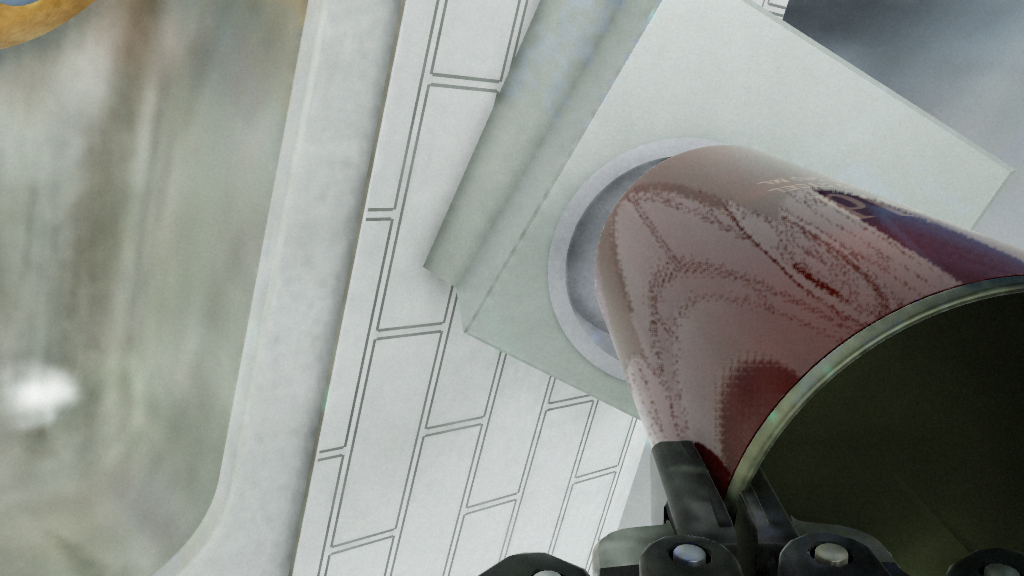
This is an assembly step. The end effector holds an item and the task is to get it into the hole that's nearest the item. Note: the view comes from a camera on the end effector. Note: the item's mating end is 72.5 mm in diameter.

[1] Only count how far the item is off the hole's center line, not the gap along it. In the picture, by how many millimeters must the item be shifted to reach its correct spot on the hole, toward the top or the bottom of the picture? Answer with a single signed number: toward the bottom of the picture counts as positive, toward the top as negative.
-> +12 mm
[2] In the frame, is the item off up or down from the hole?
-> up
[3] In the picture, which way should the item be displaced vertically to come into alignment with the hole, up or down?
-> Down
